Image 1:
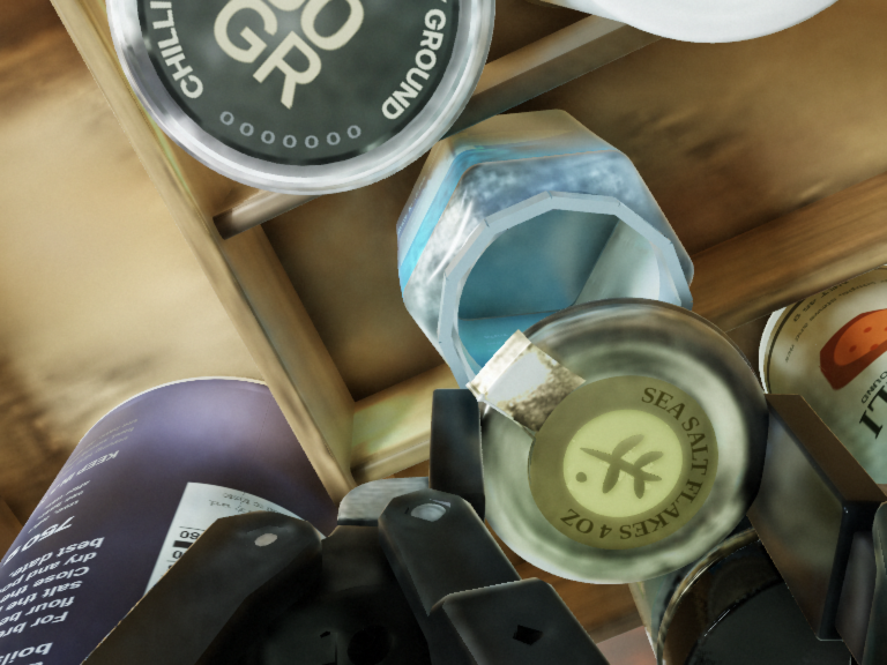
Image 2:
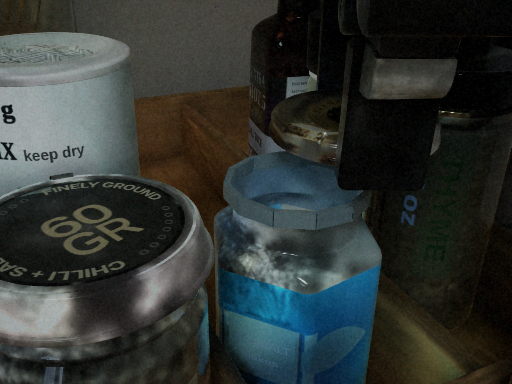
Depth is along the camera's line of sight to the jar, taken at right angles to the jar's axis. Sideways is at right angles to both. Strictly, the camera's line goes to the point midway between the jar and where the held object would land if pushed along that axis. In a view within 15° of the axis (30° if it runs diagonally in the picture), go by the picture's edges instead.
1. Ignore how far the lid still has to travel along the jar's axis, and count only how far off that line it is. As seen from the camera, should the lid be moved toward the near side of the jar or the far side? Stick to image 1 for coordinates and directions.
near
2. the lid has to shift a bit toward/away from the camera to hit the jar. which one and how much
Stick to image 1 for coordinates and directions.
toward, 18 mm
